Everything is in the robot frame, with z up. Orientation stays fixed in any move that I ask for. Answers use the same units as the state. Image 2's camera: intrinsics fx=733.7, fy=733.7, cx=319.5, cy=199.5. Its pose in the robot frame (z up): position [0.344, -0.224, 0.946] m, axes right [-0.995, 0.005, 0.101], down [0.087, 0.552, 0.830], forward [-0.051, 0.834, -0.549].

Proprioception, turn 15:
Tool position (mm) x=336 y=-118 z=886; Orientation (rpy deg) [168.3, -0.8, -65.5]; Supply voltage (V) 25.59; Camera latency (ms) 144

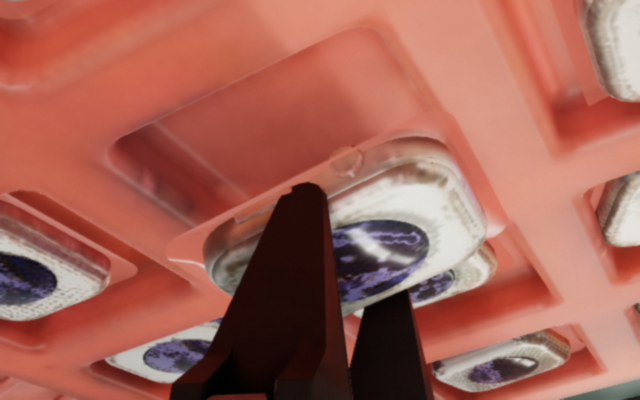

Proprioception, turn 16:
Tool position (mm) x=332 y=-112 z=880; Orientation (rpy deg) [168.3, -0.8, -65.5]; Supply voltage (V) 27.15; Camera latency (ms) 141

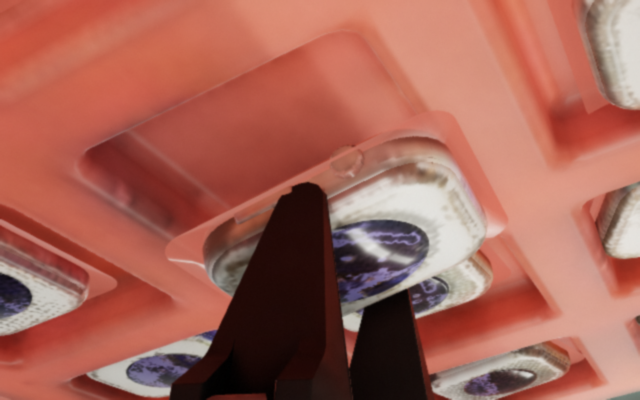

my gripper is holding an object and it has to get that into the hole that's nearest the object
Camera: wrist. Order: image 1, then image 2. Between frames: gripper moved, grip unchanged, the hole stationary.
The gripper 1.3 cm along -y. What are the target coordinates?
x=332 y=-125 z=880
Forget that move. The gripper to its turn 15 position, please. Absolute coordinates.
x=336 y=-118 z=886
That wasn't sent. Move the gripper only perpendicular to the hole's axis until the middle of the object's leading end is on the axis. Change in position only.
x=9 y=1 z=0
